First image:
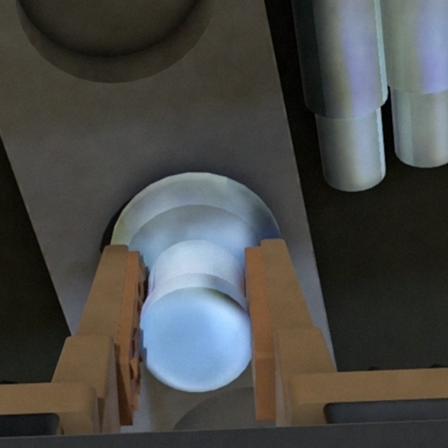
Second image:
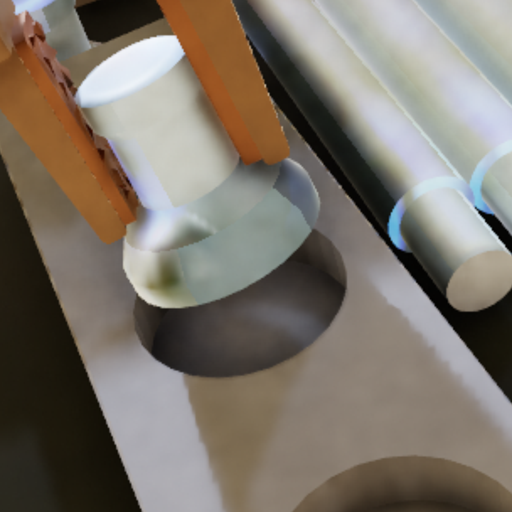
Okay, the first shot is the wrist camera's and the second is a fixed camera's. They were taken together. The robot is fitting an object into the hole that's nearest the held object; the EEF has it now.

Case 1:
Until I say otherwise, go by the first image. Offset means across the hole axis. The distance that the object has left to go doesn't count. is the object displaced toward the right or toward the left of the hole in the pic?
toward the right

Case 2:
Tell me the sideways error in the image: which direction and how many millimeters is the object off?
Right, 1.5 mm

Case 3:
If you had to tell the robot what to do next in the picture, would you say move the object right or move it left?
I'd say move it left.

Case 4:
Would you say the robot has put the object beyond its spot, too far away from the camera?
No

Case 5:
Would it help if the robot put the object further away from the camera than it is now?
Yes

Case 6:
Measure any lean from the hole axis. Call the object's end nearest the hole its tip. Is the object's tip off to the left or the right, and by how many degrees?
The right, 7°

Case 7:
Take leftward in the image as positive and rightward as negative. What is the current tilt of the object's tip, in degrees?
-7°

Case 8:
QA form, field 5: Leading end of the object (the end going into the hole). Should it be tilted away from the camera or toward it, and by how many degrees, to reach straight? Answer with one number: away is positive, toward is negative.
-14°

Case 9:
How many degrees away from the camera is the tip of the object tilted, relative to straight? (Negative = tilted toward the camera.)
14°
